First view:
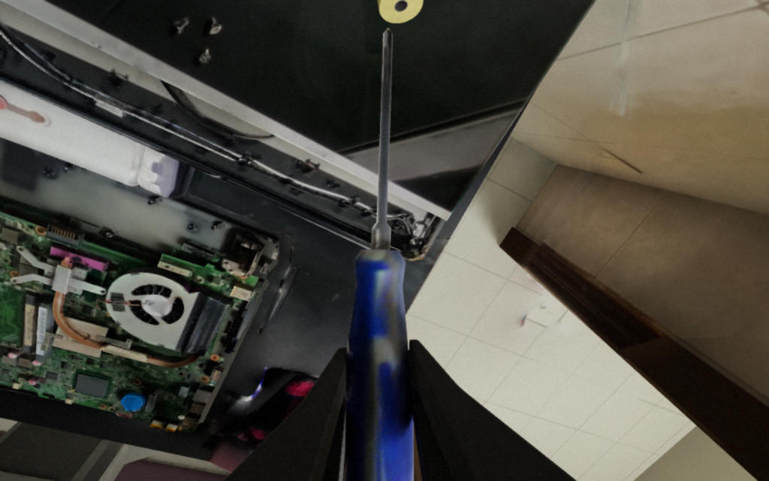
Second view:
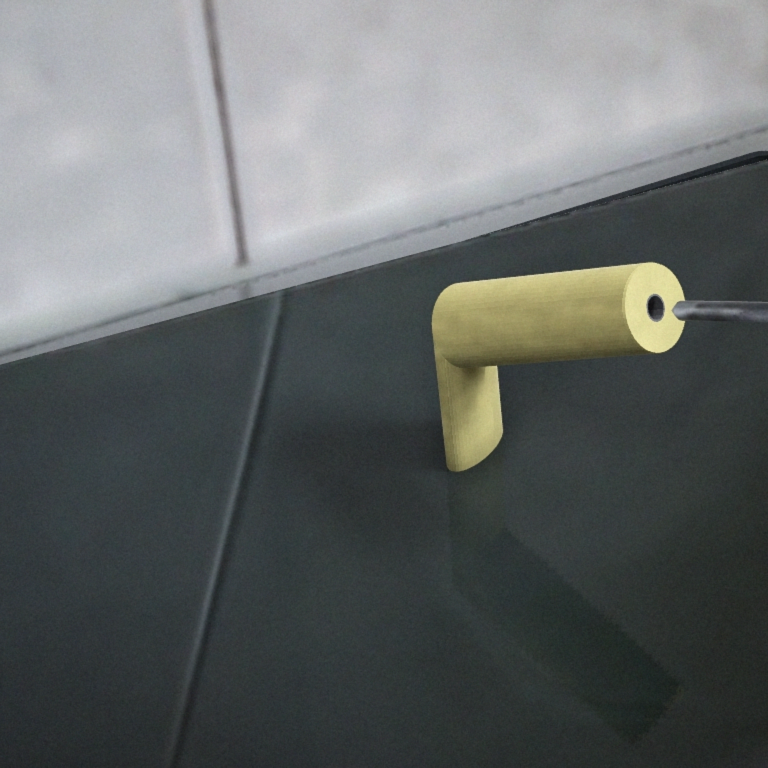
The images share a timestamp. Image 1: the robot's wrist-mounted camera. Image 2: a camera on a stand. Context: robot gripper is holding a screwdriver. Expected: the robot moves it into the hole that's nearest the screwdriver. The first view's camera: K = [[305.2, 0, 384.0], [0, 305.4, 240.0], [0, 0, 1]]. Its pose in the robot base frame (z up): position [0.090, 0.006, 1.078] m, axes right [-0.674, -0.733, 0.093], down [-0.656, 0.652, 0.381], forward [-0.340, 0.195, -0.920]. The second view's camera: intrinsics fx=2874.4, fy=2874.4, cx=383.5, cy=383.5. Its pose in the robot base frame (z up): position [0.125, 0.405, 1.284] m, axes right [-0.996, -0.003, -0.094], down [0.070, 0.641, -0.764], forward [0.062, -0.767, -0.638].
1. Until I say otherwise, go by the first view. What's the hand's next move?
Tilt the screwdriver's rear end 9° to the right and 3° further from the camera, pivoting on its leading end. Move the screwdriver 6.2 mm to the right and 4.2 mm further from the camera. Then guide it straight in.
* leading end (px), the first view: (387, 27)
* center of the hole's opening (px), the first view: (401, 6)
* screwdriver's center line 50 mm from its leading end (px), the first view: (385, 153)
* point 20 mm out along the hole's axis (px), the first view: (408, 54)
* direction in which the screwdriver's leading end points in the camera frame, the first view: [0.02, -1.00, 0.09]
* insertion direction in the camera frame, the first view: [-0.14, -0.99, 0.06]
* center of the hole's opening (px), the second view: (655, 307)
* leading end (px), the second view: (671, 310)
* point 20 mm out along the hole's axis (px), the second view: (733, 300)
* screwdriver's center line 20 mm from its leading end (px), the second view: (740, 310)
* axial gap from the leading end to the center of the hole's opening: 10.6 mm
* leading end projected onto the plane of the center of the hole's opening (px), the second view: (630, 314)
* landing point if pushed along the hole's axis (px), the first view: (384, 1)
